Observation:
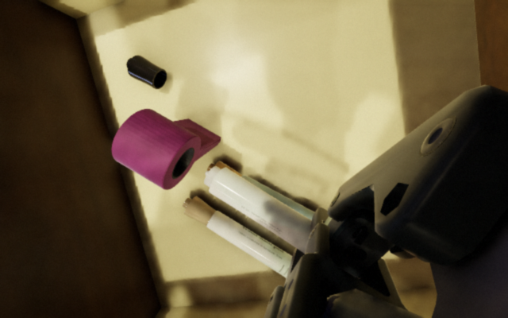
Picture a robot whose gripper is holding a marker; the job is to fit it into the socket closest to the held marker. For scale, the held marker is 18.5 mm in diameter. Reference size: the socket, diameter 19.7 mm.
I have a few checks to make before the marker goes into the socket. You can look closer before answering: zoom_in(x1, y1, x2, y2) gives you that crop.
zoom_in(110, 100, 300, 290)
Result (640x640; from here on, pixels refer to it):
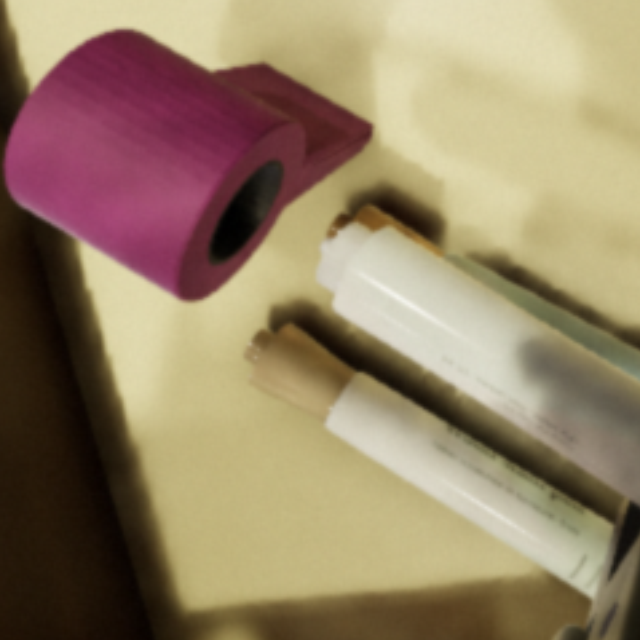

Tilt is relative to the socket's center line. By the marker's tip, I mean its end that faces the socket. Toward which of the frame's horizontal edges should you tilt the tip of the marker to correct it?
Toward the bottom edge

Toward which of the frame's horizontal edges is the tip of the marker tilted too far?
Toward the top edge

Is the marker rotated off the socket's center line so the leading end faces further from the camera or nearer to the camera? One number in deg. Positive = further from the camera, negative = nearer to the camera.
9

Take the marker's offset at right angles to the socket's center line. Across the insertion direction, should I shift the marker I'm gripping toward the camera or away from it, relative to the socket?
I should shift it toward the camera.

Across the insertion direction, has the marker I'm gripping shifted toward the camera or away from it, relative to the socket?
It has shifted away from the camera.

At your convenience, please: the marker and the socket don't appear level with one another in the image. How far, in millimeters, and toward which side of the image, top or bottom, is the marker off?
Toward the top, 2.1 mm

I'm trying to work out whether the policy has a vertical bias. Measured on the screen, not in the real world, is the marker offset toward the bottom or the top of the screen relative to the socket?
Top
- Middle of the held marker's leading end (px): (322, 242)
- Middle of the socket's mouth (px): (247, 212)
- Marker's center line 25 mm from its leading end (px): (433, 312)
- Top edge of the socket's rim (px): (277, 166)
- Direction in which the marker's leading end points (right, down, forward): [-0.85, -0.49, 0.22]
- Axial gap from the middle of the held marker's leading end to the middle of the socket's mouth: 12.8 mm
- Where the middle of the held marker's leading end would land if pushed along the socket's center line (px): (264, 208)
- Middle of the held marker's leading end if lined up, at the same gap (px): (308, 248)
